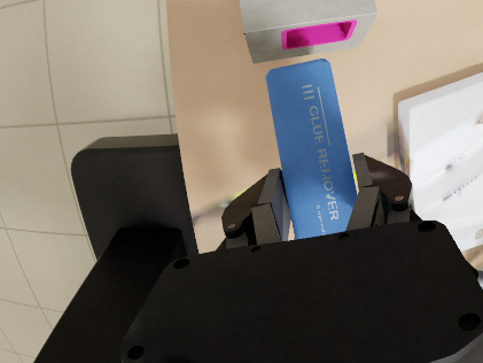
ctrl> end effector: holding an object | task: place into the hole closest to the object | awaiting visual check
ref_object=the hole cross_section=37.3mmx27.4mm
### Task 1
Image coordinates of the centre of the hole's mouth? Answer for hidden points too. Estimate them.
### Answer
(318, 35)

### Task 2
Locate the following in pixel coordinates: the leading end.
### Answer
(299, 68)

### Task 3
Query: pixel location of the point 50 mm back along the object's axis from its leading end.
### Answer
(316, 158)

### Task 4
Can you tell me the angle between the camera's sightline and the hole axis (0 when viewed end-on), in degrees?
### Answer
69 degrees

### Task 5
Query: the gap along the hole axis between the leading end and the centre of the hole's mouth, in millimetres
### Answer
19 mm

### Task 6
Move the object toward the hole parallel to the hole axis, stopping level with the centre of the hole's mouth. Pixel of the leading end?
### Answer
(293, 36)

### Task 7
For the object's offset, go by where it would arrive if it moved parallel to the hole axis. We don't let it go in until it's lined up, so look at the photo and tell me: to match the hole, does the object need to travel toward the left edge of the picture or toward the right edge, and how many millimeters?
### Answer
Toward the right edge, 14 mm

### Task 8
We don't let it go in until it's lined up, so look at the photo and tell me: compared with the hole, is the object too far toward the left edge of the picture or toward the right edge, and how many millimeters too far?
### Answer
Toward the left edge, 14 mm

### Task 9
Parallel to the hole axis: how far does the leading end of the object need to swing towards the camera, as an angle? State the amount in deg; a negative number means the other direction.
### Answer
-1

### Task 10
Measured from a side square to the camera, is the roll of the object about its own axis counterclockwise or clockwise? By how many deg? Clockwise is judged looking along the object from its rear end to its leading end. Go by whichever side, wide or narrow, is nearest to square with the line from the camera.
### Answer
Counterclockwise, 5 degrees

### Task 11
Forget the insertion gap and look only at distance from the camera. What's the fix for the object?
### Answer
Move it away from the camera.

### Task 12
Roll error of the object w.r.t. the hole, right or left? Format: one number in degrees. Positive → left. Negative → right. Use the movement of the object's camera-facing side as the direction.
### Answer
10
